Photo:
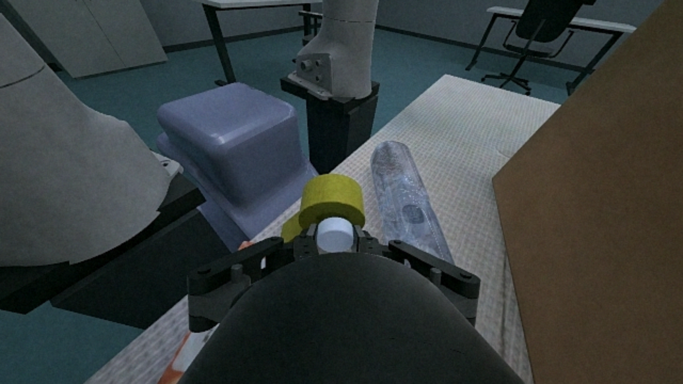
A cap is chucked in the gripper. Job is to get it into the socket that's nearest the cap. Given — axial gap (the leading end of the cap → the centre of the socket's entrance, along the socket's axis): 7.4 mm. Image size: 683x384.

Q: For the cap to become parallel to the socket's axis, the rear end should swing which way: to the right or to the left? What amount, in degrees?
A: 0 degrees
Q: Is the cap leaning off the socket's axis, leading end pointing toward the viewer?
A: No
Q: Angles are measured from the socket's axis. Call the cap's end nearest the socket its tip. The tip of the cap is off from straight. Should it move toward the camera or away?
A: toward
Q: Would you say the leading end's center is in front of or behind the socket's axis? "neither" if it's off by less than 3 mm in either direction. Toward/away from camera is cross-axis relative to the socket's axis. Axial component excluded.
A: neither
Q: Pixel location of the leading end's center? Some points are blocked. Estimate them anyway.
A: [335, 228]
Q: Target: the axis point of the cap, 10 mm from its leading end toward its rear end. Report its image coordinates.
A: [335, 237]
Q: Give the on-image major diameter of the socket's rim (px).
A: 35
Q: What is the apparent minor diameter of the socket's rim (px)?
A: 20
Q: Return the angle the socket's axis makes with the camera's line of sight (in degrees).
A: 57
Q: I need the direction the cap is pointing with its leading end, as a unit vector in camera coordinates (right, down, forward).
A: [-0.02, -0.63, 0.78]
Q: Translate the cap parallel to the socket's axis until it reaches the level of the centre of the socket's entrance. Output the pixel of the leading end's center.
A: [335, 221]
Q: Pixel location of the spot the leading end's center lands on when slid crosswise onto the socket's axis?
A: [331, 229]
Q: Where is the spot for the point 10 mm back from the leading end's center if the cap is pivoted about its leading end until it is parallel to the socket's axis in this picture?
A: [335, 238]
